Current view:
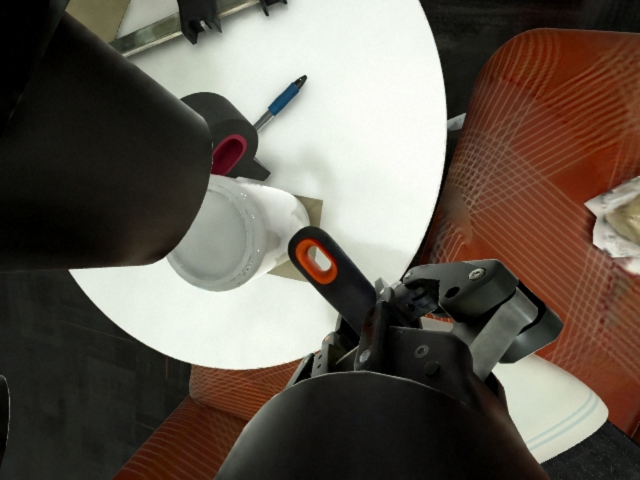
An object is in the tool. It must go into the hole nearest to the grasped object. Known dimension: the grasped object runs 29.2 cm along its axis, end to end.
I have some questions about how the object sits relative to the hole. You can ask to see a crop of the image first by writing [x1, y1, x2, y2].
[160, 90, 400, 330]
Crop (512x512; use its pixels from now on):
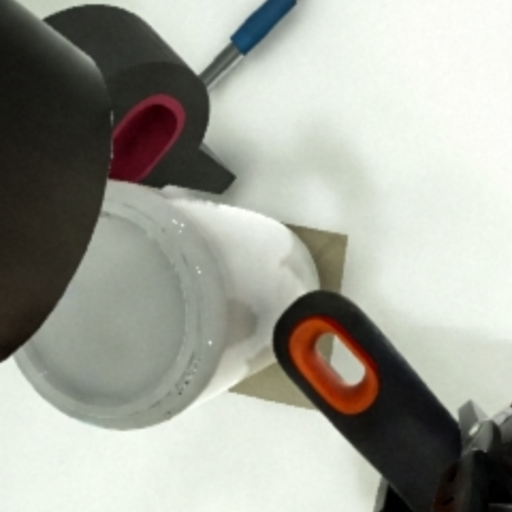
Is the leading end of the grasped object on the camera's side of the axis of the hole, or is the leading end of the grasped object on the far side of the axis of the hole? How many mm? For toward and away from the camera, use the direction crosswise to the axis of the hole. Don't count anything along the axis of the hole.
1.7 mm to the camera's side
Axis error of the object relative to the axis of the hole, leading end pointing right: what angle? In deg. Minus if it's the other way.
-1.4
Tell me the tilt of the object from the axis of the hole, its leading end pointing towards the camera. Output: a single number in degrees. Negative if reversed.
-0.4
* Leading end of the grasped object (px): (289, 306)
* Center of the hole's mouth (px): (138, 147)
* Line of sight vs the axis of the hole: 56.8°
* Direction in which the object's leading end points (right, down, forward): [-0.70, -0.71, 0.04]
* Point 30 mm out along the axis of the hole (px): (189, 202)
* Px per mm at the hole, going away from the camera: 1.6
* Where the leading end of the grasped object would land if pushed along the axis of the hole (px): (137, 144)
